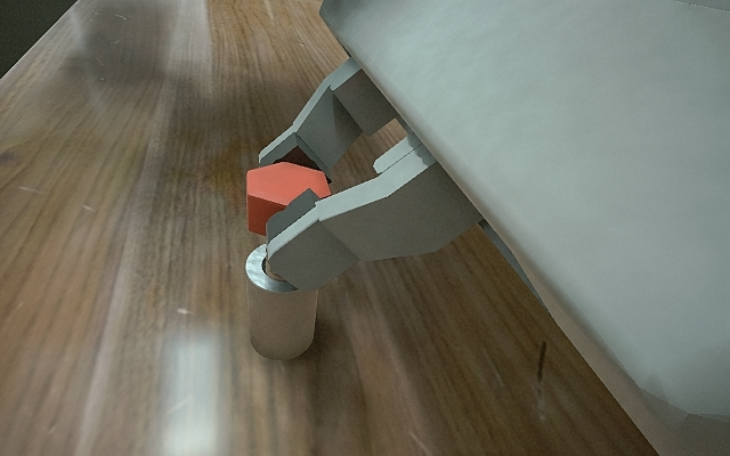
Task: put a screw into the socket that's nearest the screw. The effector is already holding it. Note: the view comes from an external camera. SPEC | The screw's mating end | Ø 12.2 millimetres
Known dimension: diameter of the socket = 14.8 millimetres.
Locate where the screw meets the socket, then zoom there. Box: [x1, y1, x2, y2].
[210, 150, 390, 330]
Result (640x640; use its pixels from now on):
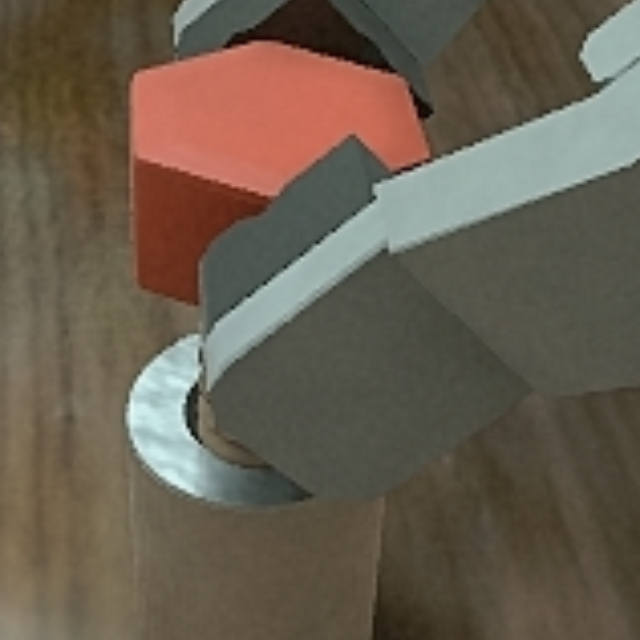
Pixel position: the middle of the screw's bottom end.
[264, 433]
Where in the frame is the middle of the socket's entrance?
[261, 408]
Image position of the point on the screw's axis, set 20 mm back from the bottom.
[272, 257]
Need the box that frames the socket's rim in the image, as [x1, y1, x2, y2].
[183, 356, 337, 464]
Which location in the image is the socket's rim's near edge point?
[259, 464]
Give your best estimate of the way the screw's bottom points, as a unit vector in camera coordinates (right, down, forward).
[-0.15, 0.81, 0.57]
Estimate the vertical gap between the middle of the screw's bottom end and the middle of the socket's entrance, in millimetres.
3
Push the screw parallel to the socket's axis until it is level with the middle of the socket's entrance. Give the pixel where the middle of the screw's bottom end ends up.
[263, 455]
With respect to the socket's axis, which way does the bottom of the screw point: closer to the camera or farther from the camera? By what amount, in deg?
4° closer
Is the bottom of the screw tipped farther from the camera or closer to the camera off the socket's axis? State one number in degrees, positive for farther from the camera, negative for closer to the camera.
-4
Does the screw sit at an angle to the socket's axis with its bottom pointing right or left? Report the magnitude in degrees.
1° left
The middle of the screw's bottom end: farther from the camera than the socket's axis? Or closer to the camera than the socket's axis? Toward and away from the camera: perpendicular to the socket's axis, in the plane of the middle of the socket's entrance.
Closer
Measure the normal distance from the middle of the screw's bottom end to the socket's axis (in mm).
6
